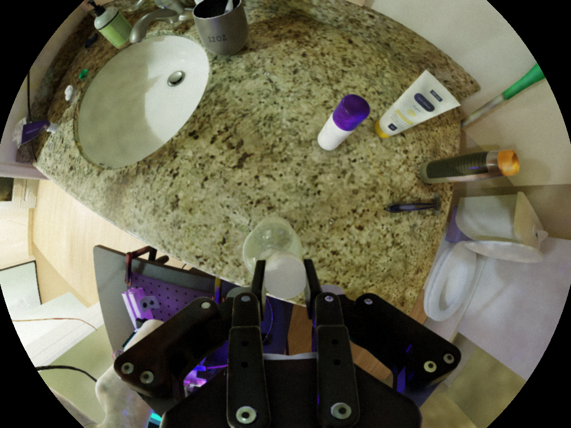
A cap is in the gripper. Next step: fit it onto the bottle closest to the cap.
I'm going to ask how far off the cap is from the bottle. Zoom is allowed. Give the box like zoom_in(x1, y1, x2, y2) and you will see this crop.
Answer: zoom_in(240, 200, 340, 300)
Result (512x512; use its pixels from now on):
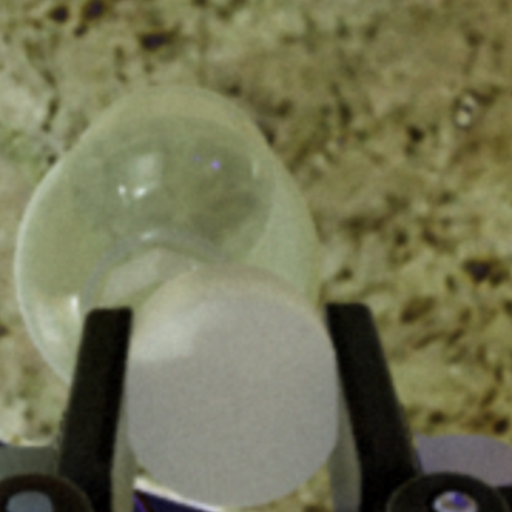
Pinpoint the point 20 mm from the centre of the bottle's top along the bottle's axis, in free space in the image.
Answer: [158, 390]
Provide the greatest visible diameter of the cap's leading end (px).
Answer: 206 px
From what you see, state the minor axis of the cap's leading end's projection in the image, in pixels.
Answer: 194 px
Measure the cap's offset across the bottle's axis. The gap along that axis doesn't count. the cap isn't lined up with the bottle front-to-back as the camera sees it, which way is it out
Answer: forward, toward the camera
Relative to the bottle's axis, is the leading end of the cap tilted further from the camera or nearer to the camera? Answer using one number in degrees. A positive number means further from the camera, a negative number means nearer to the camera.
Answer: 2
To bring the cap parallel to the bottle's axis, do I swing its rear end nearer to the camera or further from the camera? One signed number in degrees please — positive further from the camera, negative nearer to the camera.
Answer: 2
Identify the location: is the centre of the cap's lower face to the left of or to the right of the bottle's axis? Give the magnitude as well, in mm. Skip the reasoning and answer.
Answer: Right, 9.3 mm
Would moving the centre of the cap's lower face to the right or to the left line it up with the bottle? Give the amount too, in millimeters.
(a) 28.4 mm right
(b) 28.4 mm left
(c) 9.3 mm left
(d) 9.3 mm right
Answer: c
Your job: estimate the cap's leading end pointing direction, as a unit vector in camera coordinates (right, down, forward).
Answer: [-0.05, -0.02, 1.00]
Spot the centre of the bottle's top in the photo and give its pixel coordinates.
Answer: [162, 344]
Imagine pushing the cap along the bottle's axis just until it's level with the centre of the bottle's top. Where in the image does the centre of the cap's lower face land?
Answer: [224, 329]
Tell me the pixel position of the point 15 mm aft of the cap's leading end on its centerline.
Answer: [232, 399]
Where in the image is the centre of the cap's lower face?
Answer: [227, 363]
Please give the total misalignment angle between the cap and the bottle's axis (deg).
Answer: 2 deg
